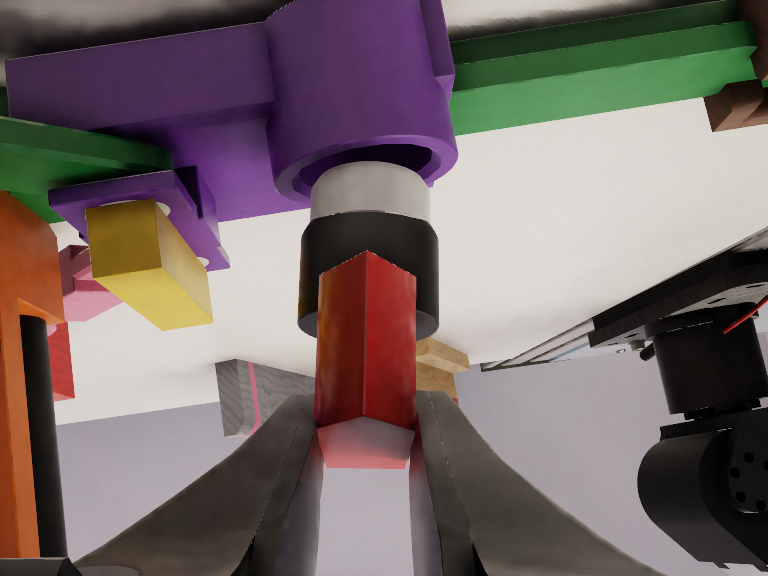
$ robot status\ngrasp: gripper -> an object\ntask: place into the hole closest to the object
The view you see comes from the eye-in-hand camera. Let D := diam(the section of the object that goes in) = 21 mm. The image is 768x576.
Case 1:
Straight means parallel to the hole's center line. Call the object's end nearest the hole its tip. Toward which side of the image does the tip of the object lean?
Right
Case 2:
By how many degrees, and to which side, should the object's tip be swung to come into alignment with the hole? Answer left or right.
10 degrees, left
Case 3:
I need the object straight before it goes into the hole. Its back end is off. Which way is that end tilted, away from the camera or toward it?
Toward the camera.
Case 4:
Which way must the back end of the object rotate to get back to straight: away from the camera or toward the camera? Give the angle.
Away from the camera, 8°
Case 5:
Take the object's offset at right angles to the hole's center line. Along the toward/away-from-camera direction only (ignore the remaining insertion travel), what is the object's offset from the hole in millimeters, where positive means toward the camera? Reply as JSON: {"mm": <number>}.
{"mm": 4}
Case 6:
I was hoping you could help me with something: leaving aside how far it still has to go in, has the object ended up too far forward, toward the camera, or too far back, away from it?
forward
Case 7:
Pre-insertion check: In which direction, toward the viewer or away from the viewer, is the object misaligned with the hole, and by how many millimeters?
Toward the viewer, 4 mm
